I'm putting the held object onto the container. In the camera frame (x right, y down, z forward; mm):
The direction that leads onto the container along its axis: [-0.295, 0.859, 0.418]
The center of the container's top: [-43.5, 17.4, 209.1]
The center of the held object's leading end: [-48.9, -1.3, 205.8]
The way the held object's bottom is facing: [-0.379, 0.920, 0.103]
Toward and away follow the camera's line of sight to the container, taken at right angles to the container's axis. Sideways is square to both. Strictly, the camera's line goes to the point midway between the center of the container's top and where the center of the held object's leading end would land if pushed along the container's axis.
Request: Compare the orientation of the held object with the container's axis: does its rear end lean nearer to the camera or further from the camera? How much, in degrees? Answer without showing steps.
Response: 18° further

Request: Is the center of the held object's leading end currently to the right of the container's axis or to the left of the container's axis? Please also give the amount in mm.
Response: 10.1 mm left

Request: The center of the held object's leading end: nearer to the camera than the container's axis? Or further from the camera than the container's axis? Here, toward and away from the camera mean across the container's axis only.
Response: Further

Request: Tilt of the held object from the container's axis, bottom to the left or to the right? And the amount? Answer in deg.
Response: 7° left
